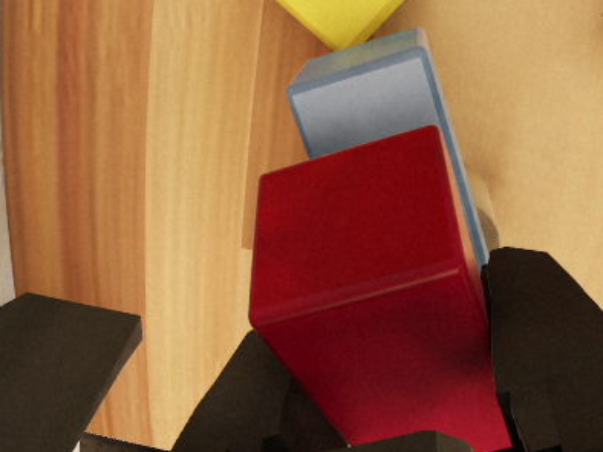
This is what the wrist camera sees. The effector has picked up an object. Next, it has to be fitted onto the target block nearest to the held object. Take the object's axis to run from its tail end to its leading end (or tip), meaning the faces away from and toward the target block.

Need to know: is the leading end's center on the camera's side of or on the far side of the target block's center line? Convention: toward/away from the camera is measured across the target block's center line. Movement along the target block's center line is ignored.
Far side

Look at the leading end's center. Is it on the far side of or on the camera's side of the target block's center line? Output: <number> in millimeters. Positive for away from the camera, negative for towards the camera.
5.0

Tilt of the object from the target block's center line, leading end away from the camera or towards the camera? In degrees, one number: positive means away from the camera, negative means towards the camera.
-22

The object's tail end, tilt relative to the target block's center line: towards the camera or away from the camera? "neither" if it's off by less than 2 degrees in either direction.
Away

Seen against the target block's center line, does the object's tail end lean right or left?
Right

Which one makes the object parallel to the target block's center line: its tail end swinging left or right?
Left
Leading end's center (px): (400, 265)
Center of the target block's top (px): (399, 213)
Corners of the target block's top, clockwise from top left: (280, 89), (425, 45), (504, 321), (378, 353)
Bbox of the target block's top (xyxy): [280, 45, 504, 353]
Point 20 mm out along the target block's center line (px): (397, 260)
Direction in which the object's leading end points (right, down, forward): [-0.10, -0.72, 0.69]
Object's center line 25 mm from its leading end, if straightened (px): (396, 342)
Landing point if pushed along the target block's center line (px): (401, 236)
